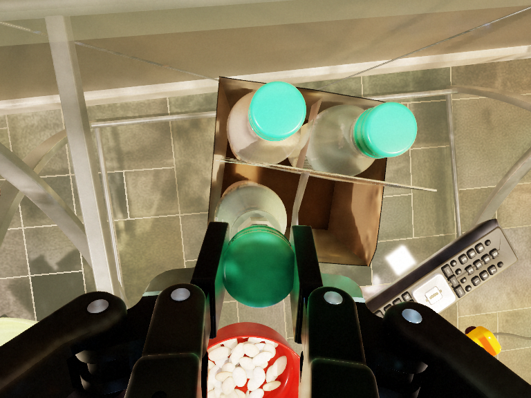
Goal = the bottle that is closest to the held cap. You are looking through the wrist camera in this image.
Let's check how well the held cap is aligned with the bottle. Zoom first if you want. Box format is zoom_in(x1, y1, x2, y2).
zoom_in(200, 200, 320, 320)
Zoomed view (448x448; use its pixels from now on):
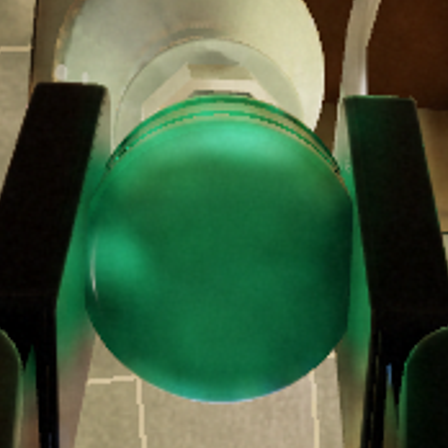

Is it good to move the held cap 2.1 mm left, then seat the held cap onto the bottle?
Not yet. That move goes the wrong way. Tilt the held cap's rear end 5° right, pivoting on its leading end. Move the held cap 2.1 mm right. Then push it straight on.

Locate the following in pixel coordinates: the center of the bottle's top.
[218, 156]

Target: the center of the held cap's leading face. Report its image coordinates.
[221, 219]

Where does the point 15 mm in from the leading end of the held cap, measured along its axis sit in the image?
[221, 262]

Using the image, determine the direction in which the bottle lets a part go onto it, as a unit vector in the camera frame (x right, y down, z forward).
[-0.10, -0.09, 0.99]

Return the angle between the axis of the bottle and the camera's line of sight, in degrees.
13°

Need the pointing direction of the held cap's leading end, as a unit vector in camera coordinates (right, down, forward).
[-0.02, -0.08, 1.00]

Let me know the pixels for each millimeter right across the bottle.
7.9

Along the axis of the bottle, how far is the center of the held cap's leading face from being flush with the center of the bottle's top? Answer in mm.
Hard to tell when looking along the axis: roughly 26 to 42 mm. A side view would help.

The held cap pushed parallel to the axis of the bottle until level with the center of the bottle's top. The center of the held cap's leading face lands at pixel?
[202, 153]
